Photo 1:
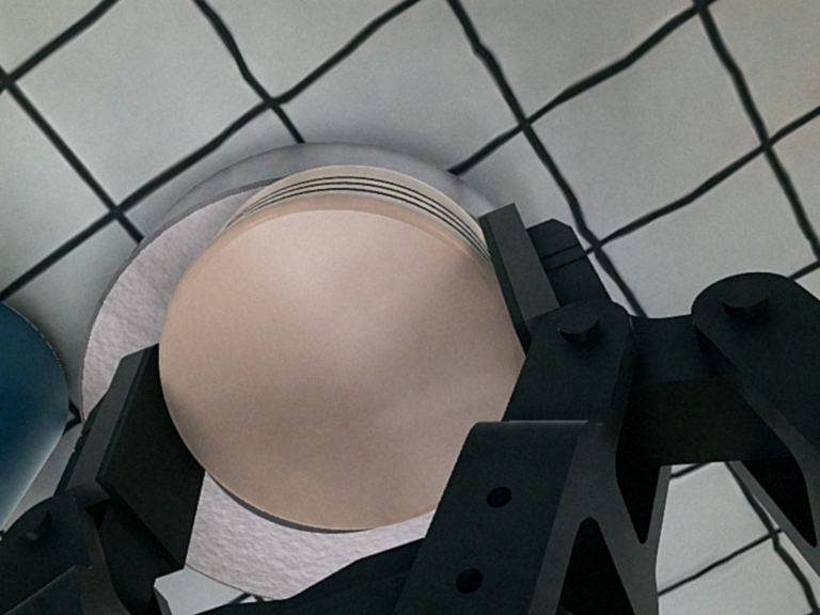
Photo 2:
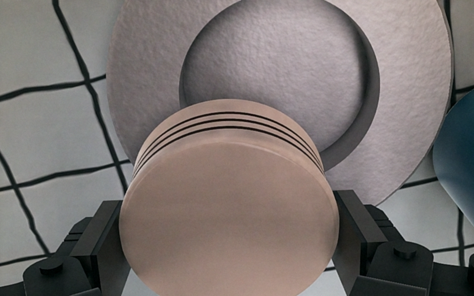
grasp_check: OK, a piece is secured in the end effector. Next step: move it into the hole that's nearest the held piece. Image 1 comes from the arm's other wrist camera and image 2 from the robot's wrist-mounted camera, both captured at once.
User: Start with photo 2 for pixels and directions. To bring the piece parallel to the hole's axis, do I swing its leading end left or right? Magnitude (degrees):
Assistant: right, 1°
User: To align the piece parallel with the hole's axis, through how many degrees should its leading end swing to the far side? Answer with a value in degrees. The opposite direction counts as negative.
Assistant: +4
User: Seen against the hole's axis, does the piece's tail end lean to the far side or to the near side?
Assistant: far side
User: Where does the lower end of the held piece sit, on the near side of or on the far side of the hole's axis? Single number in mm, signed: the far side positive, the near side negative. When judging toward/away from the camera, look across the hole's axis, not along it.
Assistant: +26
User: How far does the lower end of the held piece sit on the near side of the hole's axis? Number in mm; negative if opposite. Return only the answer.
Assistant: -26
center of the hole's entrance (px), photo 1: (332, 418)
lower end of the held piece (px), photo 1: (353, 320)
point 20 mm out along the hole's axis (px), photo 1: (327, 468)
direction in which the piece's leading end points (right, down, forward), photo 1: [0.01, -0.36, 0.93]
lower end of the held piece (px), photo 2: (228, 186)
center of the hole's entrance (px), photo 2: (279, 95)
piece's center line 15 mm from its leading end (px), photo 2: (229, 213)
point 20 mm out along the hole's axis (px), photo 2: (284, 117)
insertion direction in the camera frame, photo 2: [0.00, -0.41, 0.91]
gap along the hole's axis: 14 mm
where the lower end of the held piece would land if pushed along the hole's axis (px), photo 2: (229, 168)
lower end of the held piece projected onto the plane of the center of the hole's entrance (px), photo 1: (355, 294)
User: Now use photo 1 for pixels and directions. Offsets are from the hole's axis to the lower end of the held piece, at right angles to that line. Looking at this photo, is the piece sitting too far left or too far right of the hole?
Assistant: It's sitting too far right.
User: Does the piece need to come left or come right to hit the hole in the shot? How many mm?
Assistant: Left, 3 mm
